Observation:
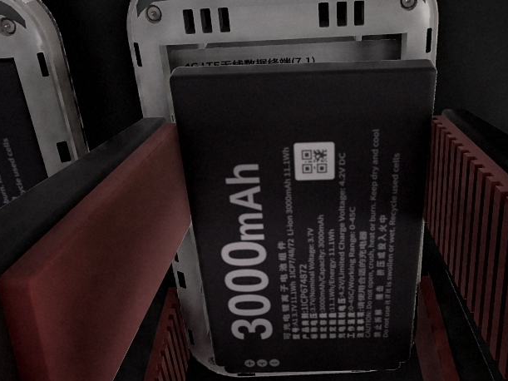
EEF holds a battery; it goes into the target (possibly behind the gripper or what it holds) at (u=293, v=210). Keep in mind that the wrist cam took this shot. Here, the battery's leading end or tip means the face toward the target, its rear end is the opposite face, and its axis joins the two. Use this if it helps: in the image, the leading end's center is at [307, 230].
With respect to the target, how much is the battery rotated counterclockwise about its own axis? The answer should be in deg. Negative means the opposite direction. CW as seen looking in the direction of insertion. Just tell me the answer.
-1
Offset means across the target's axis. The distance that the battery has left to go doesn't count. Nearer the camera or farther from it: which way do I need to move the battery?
Nearer the camera.
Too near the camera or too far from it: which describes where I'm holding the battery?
Too far from it.
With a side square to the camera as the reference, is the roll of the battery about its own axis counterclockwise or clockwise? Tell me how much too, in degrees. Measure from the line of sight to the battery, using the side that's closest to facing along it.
1° counterclockwise
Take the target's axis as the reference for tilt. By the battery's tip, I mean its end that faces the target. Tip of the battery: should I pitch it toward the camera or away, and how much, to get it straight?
Away, 3°
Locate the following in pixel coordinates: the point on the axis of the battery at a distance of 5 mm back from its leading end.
[308, 243]
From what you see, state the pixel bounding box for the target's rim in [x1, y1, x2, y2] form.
[156, 30, 408, 343]
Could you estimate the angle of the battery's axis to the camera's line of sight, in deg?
34
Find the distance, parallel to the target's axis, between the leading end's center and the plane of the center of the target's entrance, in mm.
8 mm
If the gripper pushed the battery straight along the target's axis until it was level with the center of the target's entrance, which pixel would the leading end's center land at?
[307, 214]
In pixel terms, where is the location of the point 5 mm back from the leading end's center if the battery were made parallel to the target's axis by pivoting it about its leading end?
[308, 242]
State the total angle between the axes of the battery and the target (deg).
3
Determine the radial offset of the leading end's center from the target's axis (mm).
3
